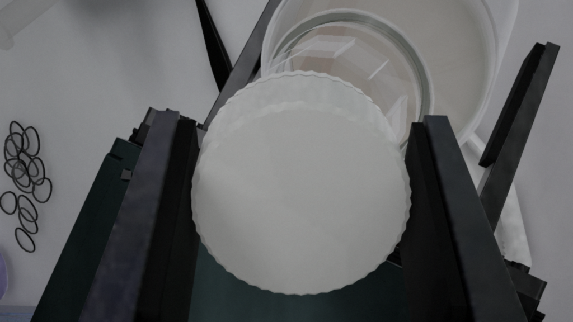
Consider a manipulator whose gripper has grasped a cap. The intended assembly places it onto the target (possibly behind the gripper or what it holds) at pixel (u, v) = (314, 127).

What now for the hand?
Tilt the cap's tail end 21° left, pivoting on its leading end. Shift the cap 4.8 mm up in the image. Then guide it straight on.
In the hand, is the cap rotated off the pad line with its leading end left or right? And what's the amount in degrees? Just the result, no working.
0°
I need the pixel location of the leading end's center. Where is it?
x=299, y=162
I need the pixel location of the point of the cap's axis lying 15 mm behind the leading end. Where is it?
x=300, y=198
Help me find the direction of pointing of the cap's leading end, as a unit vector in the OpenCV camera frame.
[0.01, -0.42, 0.91]
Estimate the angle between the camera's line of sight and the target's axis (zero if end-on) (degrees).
27°
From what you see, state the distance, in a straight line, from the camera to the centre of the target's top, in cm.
12.8 cm
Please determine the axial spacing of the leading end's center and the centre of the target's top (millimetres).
7.8 mm
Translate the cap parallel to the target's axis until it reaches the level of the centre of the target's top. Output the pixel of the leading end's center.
x=312, y=149
